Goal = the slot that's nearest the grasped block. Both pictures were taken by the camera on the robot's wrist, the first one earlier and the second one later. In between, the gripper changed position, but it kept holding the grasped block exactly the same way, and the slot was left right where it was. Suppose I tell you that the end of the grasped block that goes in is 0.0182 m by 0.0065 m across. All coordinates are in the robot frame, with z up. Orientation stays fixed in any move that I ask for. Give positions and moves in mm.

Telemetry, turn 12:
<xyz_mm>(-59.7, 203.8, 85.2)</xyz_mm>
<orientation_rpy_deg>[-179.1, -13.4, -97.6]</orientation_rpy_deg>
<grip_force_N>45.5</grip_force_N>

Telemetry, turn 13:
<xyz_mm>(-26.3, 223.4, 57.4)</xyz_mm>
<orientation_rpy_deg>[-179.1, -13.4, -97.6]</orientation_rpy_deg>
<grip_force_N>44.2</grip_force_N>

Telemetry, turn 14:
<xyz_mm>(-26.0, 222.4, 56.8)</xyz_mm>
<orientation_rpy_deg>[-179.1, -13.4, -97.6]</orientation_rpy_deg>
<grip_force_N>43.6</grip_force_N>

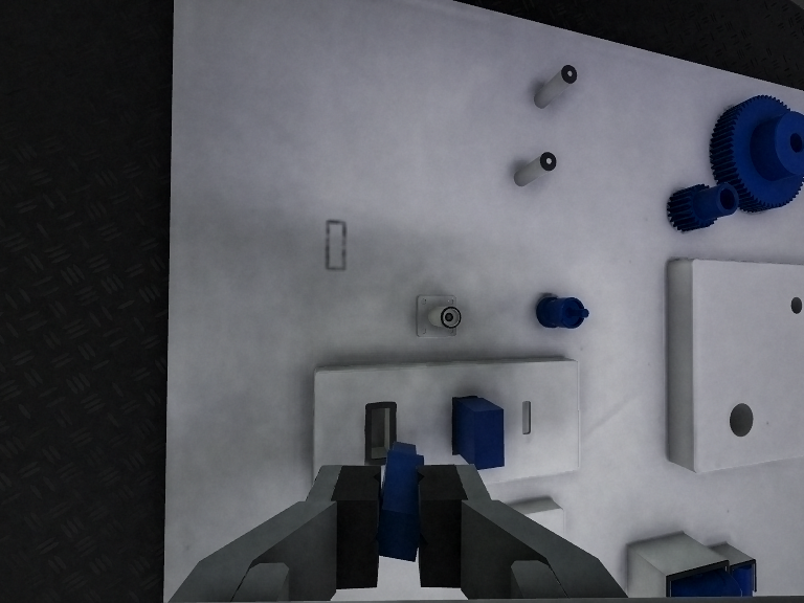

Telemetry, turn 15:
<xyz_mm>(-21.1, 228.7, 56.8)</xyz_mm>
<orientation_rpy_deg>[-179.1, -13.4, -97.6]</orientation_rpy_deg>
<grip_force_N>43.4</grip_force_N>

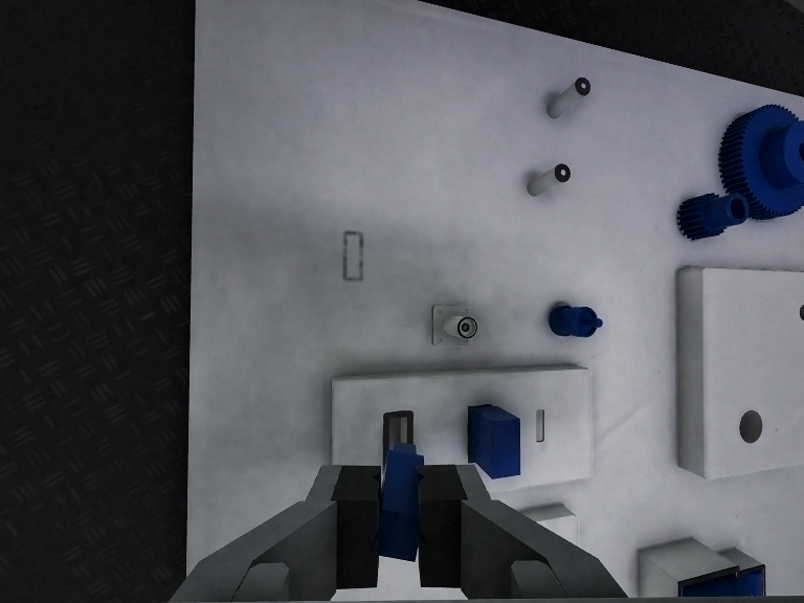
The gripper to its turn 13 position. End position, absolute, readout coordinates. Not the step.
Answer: (-26.3, 223.4, 57.4)
